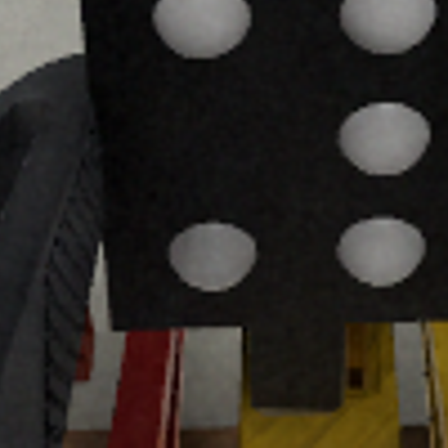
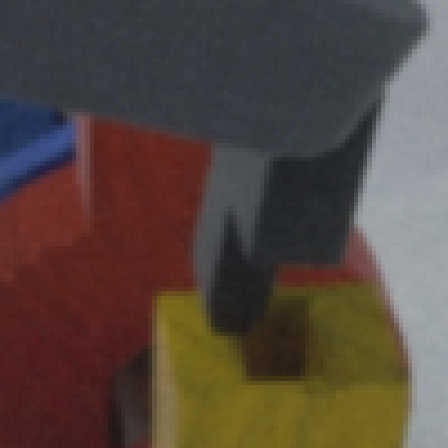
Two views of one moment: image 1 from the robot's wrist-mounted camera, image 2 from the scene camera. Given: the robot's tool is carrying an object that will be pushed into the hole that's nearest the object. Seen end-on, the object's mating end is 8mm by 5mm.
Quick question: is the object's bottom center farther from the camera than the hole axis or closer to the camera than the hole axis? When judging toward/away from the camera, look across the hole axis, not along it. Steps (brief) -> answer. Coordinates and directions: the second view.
The second view: bottom at (223, 314), hole at (280, 337)
The first view: bottom at (297, 394), hole at (317, 340)
Let g be the gap along the axis, d the offset away from the second view's camera, and s the offset to the right in the second view
s ≈ -4.5 mm
In the second view it looks 1.6 mm out along the axis: 0.81 g + 0.59 d + 0.01 s = 1.6
In the first view it looks -1.8 mm across the axis (right is positive): -0.98 d + 0.17 s = -1.8
Solving: g = 1.3 mm, d = 1.1 mm
Final answer: Farther
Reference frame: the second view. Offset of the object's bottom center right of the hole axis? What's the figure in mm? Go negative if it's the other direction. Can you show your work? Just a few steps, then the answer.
Bottom at (223, 314), hole at (280, 337)
Gap along the axis ≈ 1.2 mm
Pushed straight in, it lands at (223, 326)
Its miss has a component of 57.8 px left
Scale that way ≈ 12.74 px/mm
Offset = 57.8 / 12.74 = 4.5 mm
Final answer: -4.5
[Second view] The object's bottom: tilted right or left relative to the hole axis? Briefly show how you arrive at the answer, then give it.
Bottom at (223, 314)
10 mm back along its center line: (246, 208)
If it were straight, that would be at (227, 207)
The difference has a component of 18.4 px right
At about 13.11 px/mm, that's 18.4 / 13.11 = 1.4 mm
Its upper end leans asin(1.4 / 10) = 8° that way, so its bottom points left
Final answer: Left
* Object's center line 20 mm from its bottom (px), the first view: (296, 237)
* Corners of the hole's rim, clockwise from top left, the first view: (263, 293), (369, 292), (375, 389), (261, 391)
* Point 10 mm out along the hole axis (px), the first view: (316, 284)
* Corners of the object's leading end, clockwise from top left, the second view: (191, 286), (240, 289), (256, 341), (205, 339)
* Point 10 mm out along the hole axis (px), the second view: (286, 231)
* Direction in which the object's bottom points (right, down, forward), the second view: [-0.15, 0.82, 0.55]
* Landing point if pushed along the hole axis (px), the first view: (297, 401)
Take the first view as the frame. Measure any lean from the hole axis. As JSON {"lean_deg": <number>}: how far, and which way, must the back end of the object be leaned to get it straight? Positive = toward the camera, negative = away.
{"lean_deg": 8}
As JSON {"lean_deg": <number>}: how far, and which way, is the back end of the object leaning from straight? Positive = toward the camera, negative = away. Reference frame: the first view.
{"lean_deg": -8}
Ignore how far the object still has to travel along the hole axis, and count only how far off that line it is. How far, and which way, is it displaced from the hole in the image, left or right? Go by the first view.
1.9 mm left
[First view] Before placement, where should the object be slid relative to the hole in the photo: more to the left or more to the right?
It should be slid more to the right.
